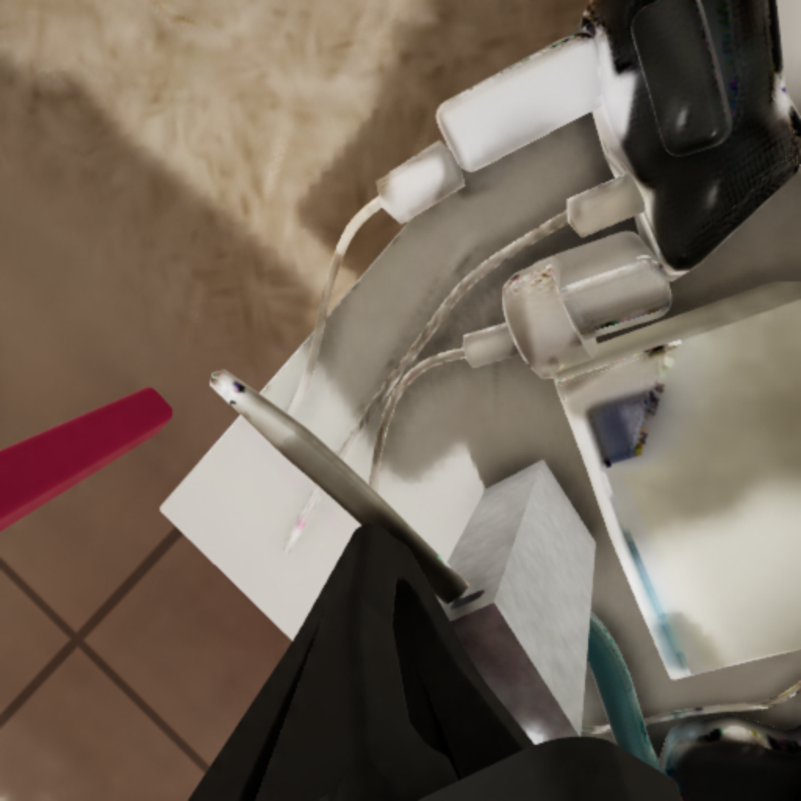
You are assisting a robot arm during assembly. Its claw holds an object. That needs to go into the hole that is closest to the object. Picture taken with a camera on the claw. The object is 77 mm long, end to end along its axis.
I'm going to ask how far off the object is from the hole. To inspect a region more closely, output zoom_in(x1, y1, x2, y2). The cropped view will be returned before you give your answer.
zoom_in(330, 450, 490, 610)
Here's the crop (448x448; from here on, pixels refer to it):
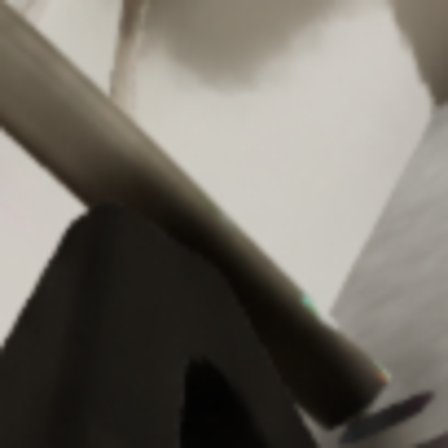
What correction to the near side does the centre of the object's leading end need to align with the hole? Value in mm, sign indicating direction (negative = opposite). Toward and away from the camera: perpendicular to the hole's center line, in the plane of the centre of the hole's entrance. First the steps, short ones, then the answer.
Leading end at (365, 410), hole at (385, 418)
Gap along the axis ≈ 0.1 mm
Pushed straight in, it lands at (365, 411)
Its miss has a component of 16.9 px to the far side
Scale that way ≈ 4.02 px/mm
Offset = 16.9 / 4.02 = 4.2 mm
Answer: 4.2
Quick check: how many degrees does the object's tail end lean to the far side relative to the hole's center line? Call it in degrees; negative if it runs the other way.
0
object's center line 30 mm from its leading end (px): (100, 168)
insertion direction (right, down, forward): [0.54, 0.84, 0.03]
